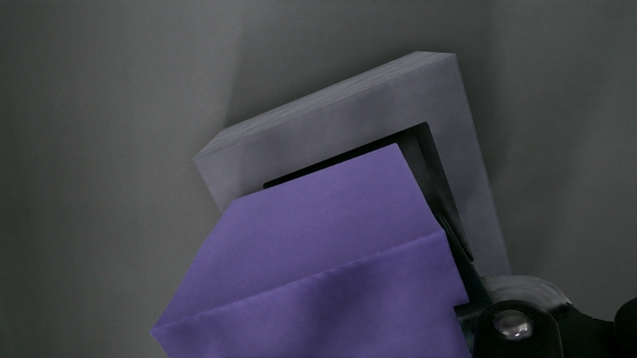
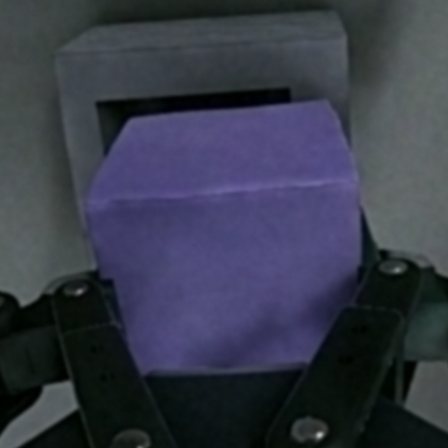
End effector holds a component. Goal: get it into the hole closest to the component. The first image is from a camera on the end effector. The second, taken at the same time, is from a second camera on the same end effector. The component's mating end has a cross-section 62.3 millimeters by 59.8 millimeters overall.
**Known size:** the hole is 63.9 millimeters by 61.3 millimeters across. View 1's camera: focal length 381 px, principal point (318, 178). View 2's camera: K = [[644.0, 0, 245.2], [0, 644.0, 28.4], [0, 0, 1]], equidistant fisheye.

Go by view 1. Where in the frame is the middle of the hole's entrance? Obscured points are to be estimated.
(371, 225)
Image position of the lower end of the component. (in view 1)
(342, 244)
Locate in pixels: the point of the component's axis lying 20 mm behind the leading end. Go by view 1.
(341, 276)
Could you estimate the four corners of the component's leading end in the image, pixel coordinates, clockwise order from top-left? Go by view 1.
(231, 200), (399, 140), (448, 286), (295, 328)
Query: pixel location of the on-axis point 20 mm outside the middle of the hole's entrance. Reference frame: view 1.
(380, 252)
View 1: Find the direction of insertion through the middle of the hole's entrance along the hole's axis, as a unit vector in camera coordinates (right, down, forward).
[-0.02, -0.33, 0.94]
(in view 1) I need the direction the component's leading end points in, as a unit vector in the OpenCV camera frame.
[0.07, -0.34, 0.94]
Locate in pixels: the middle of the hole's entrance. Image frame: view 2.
(201, 182)
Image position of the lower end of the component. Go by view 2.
(235, 192)
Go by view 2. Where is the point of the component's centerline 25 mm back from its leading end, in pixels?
(235, 230)
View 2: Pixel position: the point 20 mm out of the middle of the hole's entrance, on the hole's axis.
(192, 209)
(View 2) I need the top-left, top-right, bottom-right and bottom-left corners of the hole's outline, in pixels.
(95, 97), (290, 87), (300, 255), (121, 259)
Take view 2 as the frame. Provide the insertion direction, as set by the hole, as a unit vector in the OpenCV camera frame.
[0.07, -0.19, 0.98]
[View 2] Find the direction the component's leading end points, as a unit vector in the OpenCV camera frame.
[-0.02, -0.20, 0.98]
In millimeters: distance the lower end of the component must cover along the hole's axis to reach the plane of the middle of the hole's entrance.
8 mm
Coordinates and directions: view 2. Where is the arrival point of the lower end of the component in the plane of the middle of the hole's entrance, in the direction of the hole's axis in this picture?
(237, 182)
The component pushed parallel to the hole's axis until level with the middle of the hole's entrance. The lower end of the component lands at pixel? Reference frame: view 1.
(340, 234)
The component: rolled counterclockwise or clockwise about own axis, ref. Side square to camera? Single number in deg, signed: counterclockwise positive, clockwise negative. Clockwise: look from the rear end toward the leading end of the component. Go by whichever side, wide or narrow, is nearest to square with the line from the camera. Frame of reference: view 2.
5
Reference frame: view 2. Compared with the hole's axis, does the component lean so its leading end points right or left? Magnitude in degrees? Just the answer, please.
5° left
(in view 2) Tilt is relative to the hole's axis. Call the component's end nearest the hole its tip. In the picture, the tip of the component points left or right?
left
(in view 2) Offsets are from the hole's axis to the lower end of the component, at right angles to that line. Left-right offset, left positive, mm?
-12 mm
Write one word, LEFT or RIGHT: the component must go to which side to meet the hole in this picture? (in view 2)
LEFT
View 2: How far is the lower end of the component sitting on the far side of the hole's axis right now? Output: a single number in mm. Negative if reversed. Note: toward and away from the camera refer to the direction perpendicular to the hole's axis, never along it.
-3
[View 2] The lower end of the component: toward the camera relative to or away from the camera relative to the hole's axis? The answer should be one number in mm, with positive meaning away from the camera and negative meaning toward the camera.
-3
